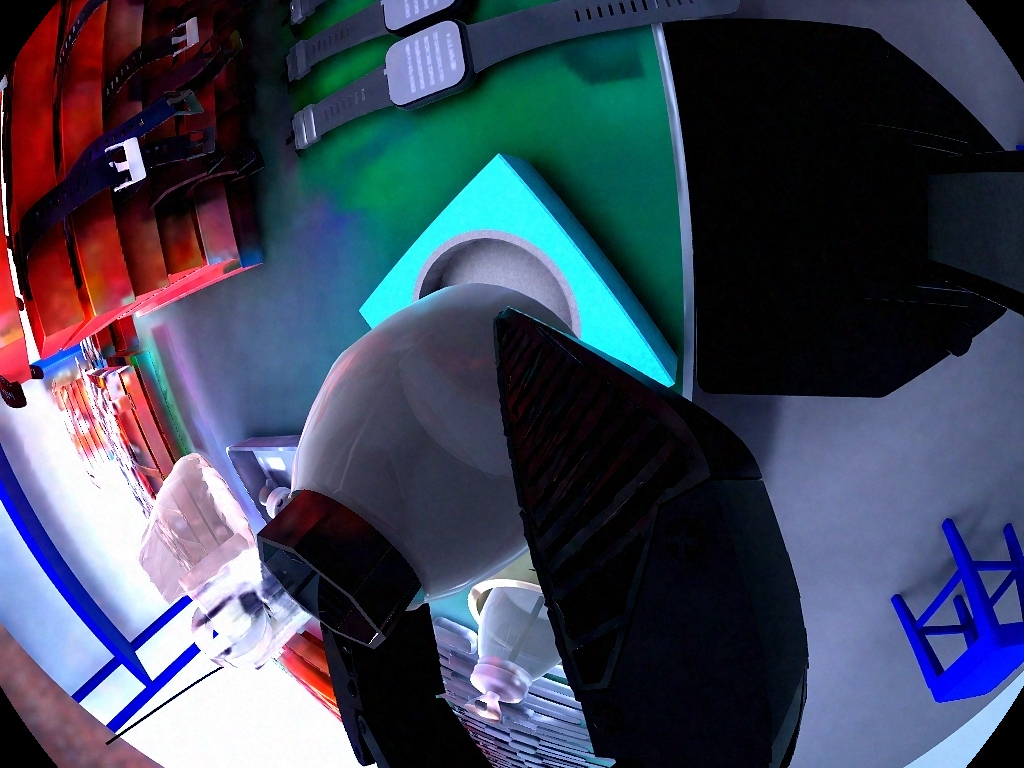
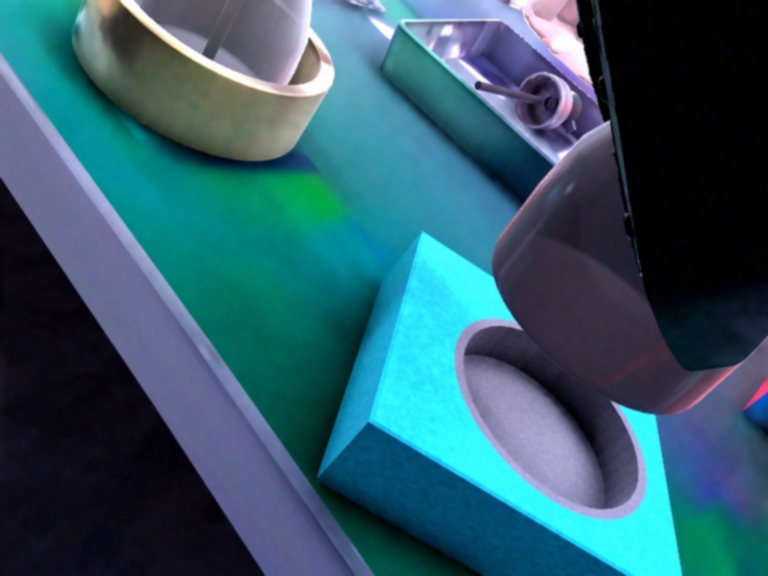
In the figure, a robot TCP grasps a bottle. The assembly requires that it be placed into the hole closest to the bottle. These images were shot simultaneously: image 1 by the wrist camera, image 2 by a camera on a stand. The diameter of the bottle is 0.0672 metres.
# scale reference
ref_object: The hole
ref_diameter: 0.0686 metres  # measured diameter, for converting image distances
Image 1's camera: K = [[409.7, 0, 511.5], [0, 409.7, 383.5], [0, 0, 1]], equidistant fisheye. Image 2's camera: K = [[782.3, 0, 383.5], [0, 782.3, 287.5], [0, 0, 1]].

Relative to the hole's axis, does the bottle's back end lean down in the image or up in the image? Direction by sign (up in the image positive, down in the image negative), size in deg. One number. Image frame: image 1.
-3

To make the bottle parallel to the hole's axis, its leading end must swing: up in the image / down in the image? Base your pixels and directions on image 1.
down

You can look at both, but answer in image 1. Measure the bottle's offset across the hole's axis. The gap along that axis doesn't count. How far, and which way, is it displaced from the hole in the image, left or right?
20.7 mm right

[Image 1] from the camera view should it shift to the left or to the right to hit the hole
to the left

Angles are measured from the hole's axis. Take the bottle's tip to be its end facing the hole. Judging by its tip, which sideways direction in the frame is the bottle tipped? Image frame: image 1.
Left

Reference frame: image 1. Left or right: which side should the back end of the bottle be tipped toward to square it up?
Left

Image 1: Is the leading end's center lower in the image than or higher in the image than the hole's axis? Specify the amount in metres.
0.0066 m lower

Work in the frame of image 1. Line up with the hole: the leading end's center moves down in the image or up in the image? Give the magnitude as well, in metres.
0.0066 m up

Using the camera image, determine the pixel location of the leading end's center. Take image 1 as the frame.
(491, 389)

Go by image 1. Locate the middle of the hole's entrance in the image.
(488, 324)

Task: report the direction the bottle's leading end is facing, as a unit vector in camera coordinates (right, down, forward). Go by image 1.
[0.35, -0.45, 0.82]

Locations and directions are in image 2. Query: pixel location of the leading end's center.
(592, 319)

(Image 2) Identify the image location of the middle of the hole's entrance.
(552, 410)

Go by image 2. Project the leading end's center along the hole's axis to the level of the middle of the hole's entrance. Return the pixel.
(503, 404)

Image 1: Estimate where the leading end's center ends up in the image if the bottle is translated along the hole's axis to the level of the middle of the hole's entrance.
(537, 347)

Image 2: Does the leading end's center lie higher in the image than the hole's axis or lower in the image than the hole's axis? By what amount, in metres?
0.0114 m higher

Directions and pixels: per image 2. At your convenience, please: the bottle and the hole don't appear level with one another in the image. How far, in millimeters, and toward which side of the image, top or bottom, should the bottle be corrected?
Toward the bottom, 11.4 mm
